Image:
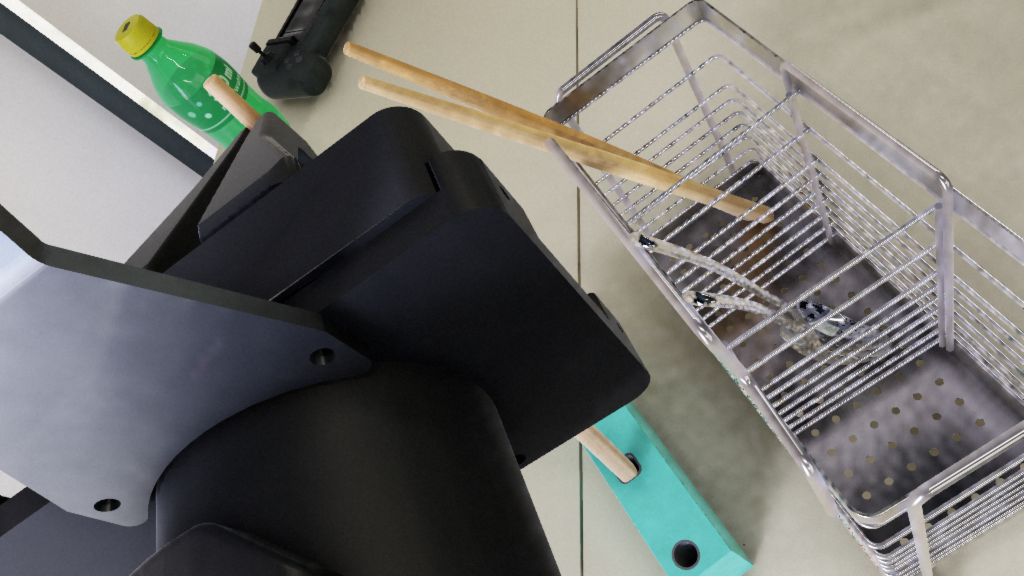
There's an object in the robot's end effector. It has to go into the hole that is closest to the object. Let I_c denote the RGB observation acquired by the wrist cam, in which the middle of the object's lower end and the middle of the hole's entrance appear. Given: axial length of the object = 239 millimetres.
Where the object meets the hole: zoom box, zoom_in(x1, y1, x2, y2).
zoom_in(580, 430, 680, 530)
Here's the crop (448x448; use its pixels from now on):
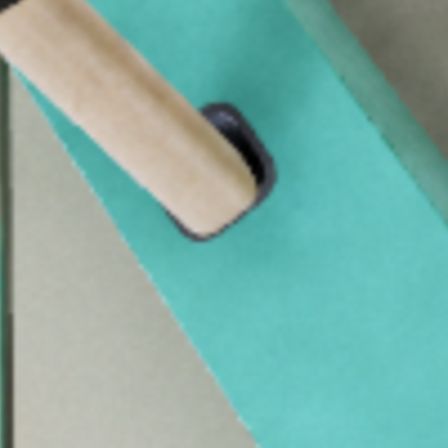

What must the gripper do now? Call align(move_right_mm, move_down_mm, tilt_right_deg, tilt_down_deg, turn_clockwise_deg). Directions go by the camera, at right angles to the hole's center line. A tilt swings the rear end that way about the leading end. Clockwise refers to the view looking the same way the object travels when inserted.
align(-1.7, -3.1, 4, 9, 0)

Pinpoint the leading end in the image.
(214, 190)

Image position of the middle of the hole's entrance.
(209, 171)

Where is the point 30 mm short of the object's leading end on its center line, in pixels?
(82, 65)

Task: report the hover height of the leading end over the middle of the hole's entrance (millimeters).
3.7 mm

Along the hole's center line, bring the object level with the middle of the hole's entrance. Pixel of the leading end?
(227, 199)
